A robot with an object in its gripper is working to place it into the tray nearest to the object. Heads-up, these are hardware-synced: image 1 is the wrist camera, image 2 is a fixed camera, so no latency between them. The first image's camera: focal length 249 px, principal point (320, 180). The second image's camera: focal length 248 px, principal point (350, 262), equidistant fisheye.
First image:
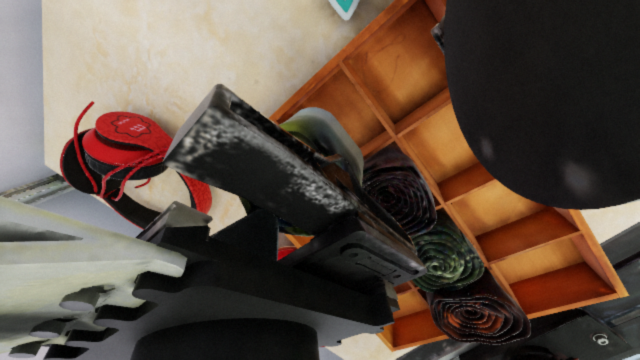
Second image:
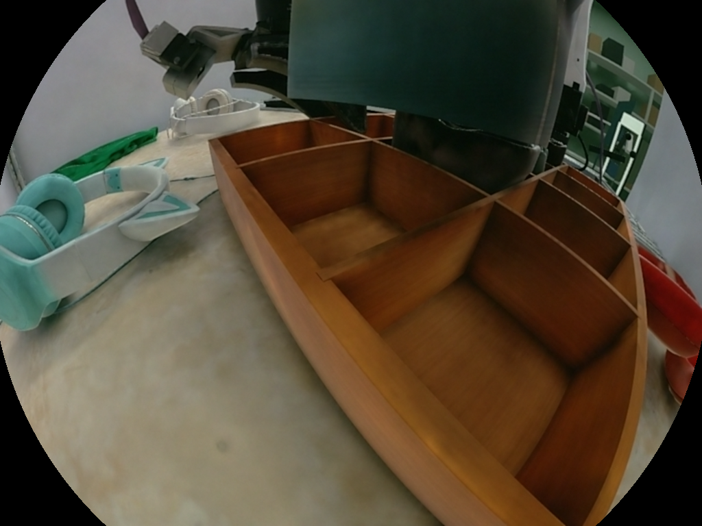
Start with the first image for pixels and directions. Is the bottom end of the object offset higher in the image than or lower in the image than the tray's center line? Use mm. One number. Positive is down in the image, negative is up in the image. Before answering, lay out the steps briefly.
Leading end at (312, 158), tray at (331, 128)
Gap along the axis ≈ 31.6 mm
Pushed straight in, it lands at (320, 148)
Its miss has a component of 20.2 px down in the image
Scale that way ≈ 0.99 px/mm
Offset = 20.2 / 0.99 = 20.4 mm
Answer: 20.4
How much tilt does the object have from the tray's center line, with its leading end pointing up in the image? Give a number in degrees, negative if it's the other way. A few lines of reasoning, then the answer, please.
Leading end at (312, 158)
10 mm back along its center line: (310, 163)
If it were straight, that would be at (309, 162)
The difference has a component of 0.4 px down in the image
At about 1.08 px/mm, that's 0.4 / 1.08 = 0.4 mm
Its rear end leans asin(0.4 / 10) = 2° that way, so its leading end points up in the image
Answer: 2
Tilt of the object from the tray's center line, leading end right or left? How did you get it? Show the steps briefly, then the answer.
Leading end at (312, 158)
10 mm back along its center line: (310, 163)
If it were straight, that would be at (309, 162)
The difference has a component of 0.7 px right
At about 1.12 px/mm, that's 0.7 / 1.12 = 0.6 mm
Its rear end leans asin(0.6 / 10) = 3° that way, so its leading end points left
Answer: left
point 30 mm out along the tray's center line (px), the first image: (325, 136)
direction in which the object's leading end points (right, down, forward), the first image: [0.18, -0.45, 0.88]
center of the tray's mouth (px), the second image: (358, 174)
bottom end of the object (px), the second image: (424, 110)
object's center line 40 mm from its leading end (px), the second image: (439, 3)
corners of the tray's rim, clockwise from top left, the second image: (238, 168), (372, 140), (489, 197), (322, 271)
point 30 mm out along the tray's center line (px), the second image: (363, 103)
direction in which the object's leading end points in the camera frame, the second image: [-0.09, 0.76, 0.64]
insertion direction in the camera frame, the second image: [-0.05, 0.72, 0.69]
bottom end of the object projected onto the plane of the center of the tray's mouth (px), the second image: (410, 191)
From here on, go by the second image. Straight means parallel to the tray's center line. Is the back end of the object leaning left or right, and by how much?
Right, 2°
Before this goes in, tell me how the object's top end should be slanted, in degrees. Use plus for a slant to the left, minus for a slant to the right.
+2°
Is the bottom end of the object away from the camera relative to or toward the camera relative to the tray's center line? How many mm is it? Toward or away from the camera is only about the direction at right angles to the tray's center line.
toward, 9.3 mm
